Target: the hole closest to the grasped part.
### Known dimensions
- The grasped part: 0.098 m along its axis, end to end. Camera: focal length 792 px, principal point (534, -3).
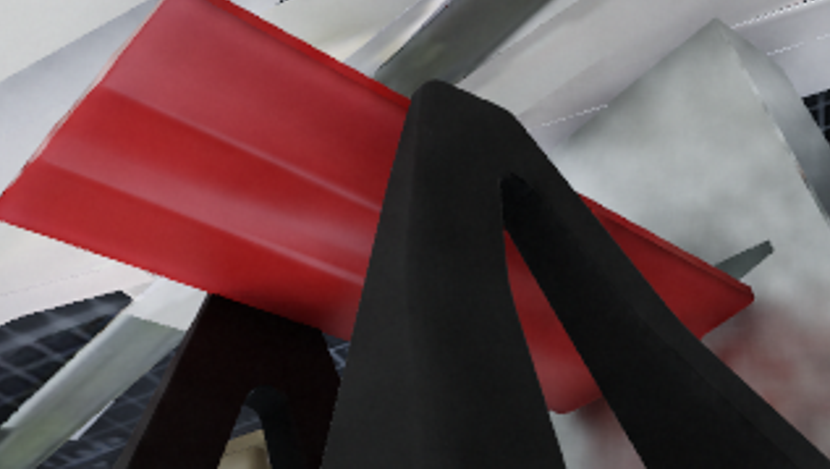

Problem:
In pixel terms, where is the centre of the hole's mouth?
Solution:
(668, 310)

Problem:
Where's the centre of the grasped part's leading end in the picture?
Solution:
(654, 357)

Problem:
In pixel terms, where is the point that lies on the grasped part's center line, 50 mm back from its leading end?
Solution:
(422, 257)

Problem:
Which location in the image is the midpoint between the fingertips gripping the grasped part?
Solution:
(354, 199)

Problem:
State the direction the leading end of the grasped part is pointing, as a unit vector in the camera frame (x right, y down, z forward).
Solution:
[0.72, 0.50, 0.49]

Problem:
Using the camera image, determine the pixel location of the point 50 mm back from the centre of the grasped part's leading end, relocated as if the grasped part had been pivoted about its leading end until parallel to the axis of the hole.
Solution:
(428, 293)

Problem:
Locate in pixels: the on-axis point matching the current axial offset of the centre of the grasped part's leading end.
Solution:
(664, 309)

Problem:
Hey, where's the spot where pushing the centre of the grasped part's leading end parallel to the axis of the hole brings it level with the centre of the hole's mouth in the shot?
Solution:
(658, 358)

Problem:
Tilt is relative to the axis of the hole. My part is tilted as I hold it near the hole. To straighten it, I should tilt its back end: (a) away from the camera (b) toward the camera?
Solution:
b

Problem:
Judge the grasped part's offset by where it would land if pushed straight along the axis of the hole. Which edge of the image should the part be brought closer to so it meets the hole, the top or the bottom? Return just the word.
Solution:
top

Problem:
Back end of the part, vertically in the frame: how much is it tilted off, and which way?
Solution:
5°, up

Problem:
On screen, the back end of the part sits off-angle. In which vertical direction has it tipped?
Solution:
Up
